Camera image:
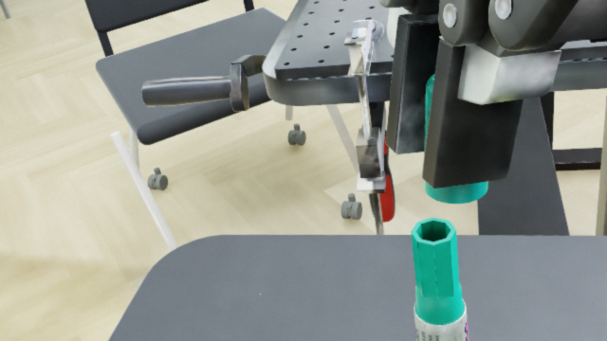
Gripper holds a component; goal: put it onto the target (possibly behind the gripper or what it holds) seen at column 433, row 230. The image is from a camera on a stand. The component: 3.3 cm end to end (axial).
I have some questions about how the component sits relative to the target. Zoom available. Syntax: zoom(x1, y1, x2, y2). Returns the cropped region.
zoom(380, 120, 570, 310)
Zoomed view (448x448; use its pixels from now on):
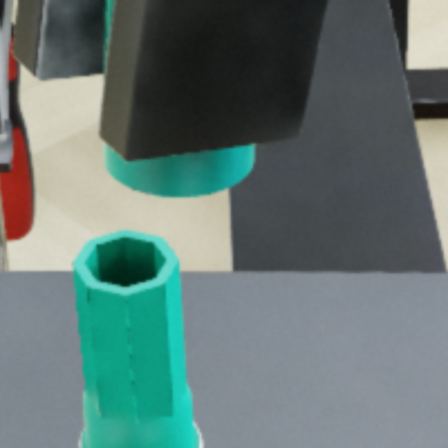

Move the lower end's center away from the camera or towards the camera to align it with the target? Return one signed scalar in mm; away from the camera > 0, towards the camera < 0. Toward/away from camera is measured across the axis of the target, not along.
2.9

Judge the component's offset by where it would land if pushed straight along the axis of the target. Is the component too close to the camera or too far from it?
Too close

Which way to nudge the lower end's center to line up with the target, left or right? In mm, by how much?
6.9 mm left

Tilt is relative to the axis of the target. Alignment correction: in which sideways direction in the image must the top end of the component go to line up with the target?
Left

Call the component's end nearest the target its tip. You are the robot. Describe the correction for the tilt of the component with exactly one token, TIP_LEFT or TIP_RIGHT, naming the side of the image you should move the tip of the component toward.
TIP_RIGHT

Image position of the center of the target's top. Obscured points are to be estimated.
[125, 261]

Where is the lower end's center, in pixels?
[176, 158]

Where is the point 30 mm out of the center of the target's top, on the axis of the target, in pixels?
[108, 56]

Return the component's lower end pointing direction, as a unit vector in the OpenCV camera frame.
[0.11, 0.86, 0.49]

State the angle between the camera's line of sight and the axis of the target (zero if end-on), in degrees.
52

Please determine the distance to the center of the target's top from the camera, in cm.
20.3 cm

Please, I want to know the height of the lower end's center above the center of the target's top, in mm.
17.1

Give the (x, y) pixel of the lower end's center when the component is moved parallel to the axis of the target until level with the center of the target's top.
[183, 273]
